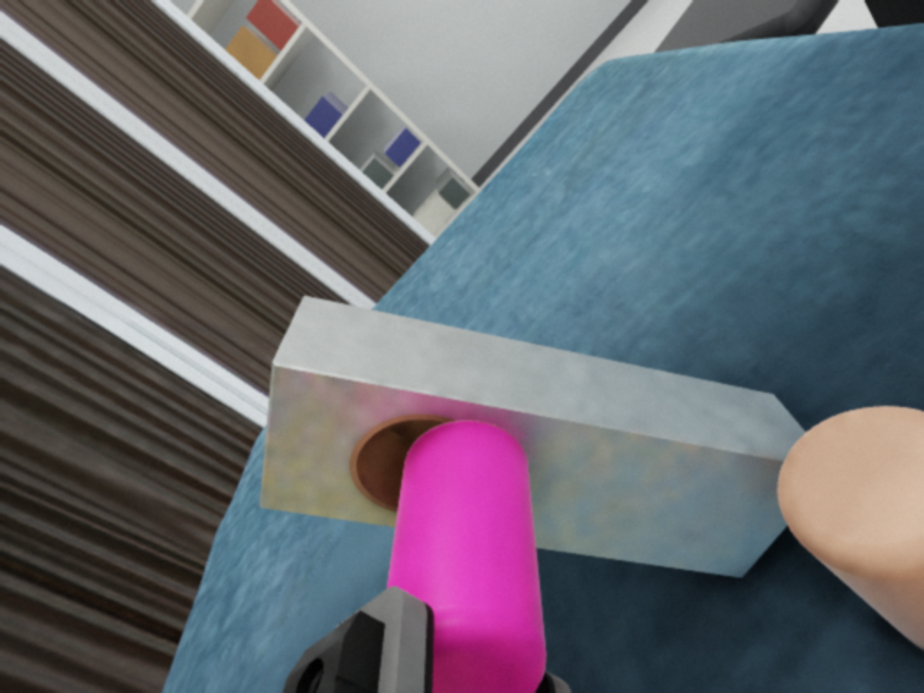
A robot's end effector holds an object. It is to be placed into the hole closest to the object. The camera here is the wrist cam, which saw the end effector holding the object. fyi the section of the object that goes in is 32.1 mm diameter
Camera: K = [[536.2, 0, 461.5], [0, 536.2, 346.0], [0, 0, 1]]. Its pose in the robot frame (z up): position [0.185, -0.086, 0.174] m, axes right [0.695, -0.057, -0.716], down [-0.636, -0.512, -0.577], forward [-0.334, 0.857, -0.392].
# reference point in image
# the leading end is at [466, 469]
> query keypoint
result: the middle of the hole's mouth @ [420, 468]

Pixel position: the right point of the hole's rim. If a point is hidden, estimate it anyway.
[484, 467]
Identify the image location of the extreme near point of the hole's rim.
[419, 419]
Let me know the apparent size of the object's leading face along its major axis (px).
124 px
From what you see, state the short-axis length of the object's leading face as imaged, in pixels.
95 px
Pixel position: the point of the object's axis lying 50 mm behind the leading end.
[471, 662]
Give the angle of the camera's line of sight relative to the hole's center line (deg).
45 degrees
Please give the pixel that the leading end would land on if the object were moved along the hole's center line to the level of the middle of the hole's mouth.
[465, 464]
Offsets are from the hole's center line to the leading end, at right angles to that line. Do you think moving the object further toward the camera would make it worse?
Yes
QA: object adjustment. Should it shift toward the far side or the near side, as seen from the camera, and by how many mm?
Far side, 1.2 mm
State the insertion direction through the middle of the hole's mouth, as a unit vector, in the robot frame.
[0.04, 1.00, 0.00]
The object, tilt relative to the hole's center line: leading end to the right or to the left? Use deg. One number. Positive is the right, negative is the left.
+1
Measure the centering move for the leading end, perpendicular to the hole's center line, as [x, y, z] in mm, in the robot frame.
[-8.9, 0.3, 7.7]
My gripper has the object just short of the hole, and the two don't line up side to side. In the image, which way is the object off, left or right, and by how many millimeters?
Right, 11.7 mm
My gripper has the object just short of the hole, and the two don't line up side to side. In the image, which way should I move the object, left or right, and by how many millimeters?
Left, 11.7 mm
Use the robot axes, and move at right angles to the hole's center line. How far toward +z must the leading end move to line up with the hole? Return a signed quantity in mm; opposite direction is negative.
+7.7
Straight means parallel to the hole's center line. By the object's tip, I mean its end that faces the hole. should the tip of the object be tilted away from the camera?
no
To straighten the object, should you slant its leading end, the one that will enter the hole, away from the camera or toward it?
toward
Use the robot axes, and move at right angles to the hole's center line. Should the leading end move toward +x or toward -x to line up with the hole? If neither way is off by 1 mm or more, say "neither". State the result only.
-x
